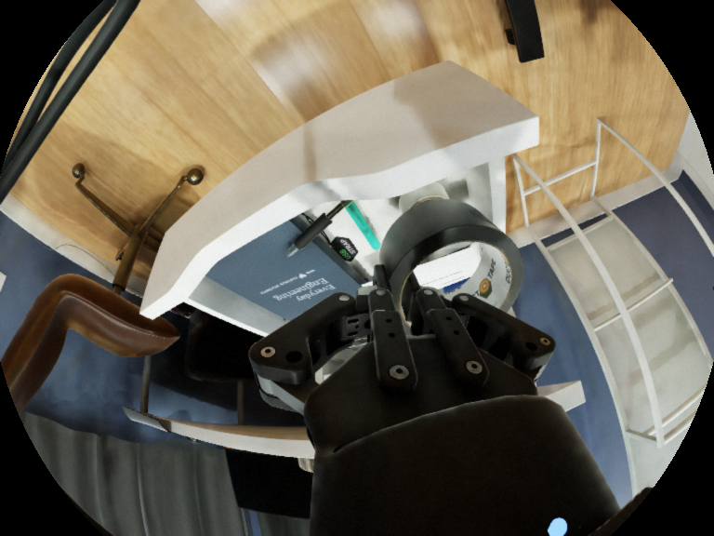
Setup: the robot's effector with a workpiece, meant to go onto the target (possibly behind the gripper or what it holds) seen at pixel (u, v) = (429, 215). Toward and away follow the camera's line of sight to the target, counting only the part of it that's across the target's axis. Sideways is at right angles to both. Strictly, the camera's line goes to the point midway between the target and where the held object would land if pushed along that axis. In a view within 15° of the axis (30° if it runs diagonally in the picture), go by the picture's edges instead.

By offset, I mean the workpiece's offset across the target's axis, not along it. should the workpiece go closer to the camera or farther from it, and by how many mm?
farther from the camera, 5.3 mm

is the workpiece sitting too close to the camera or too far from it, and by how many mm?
too close to the camera, 5.3 mm

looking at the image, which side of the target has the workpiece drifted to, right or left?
left

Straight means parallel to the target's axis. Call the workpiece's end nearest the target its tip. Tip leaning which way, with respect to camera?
Away from the camera.

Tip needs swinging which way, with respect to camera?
Toward the camera.
